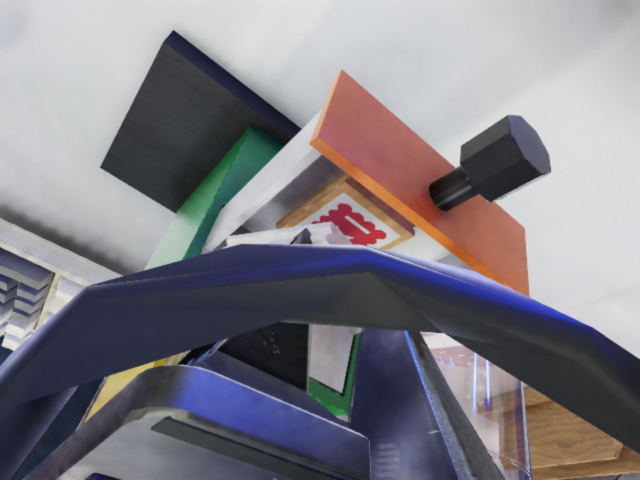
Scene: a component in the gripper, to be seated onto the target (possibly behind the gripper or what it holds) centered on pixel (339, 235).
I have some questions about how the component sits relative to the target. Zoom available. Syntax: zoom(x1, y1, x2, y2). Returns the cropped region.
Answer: zoom(120, 40, 480, 400)
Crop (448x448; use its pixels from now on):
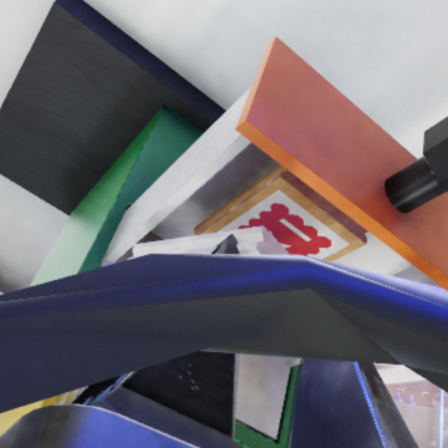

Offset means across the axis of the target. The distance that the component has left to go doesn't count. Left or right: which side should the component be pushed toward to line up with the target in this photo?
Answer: right

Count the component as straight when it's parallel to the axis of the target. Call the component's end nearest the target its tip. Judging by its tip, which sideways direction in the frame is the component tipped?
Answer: Right

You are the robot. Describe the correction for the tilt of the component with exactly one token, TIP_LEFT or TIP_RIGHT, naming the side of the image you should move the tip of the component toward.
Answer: TIP_LEFT

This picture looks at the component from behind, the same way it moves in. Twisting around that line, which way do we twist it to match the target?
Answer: Counterclockwise.

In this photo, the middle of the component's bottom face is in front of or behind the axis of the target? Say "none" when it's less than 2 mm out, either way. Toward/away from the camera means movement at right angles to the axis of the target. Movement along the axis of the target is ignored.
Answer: in front

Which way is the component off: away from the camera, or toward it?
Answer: toward

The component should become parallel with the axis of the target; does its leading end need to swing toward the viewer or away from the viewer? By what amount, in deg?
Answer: away, 9°
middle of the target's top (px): (272,242)
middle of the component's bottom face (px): (232,271)
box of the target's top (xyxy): [187, 175, 367, 294]
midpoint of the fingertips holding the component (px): (267,277)
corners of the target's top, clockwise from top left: (187,240), (280,175), (367,244), (266,294)
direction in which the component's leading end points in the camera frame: [0.30, -0.82, 0.48]
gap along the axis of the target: 19 mm
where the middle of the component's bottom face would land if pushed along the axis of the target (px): (249,214)
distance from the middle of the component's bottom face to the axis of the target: 12 mm
